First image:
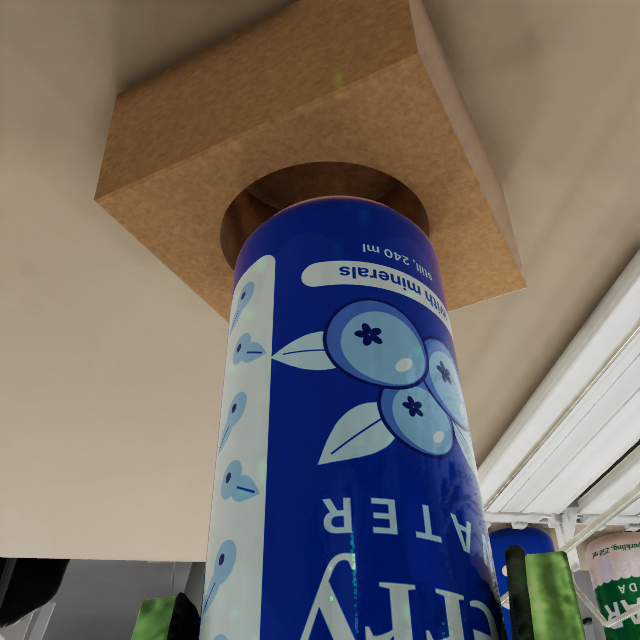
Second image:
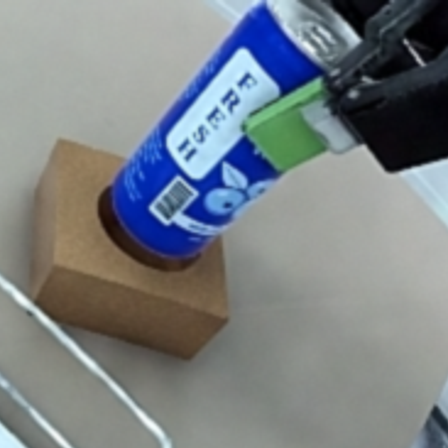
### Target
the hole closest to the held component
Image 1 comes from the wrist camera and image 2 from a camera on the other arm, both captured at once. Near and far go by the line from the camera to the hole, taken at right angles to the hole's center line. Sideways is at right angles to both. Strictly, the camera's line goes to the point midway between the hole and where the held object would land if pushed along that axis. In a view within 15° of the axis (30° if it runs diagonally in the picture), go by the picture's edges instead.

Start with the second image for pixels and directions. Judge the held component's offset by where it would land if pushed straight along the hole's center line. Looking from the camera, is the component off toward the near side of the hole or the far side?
Near side
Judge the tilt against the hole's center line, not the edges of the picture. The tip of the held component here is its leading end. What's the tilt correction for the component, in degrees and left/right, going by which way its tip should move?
6.5° right
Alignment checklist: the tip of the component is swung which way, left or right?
left
